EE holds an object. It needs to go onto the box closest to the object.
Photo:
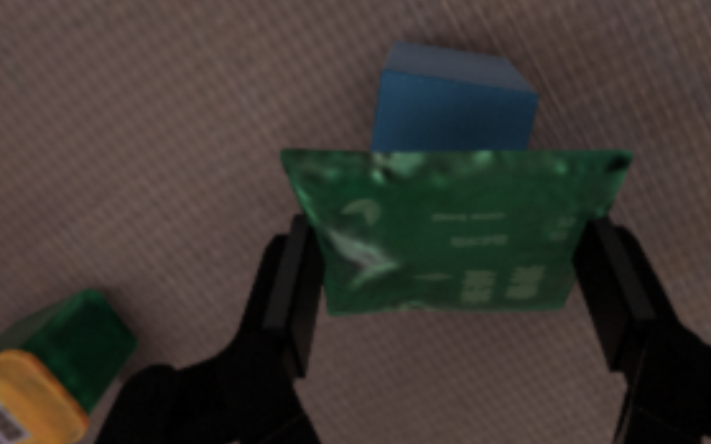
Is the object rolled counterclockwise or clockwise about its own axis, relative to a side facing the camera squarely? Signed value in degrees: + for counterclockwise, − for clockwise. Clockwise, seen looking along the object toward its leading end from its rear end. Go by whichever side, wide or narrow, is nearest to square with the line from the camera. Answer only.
-6
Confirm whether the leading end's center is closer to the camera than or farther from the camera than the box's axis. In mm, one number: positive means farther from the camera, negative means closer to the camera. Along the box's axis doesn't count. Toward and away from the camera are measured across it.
-4
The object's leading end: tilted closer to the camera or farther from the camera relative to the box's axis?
Closer
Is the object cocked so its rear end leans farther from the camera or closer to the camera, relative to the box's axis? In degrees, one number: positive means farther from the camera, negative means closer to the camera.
28
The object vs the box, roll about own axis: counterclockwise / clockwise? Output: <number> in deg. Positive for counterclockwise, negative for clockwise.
8
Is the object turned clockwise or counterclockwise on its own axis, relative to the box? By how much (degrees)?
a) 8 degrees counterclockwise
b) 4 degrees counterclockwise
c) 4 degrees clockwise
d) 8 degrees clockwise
a
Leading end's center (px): (451,241)
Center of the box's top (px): (445,168)
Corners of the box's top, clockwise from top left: (380,69), (540,94), (502,256), (358,236)
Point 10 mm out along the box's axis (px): (446,178)
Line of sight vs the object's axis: 61 degrees
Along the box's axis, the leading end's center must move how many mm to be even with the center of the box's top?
Hard to tell from this far: probably 55 to 77 mm. A closer look would settle it.
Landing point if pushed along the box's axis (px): (443,160)
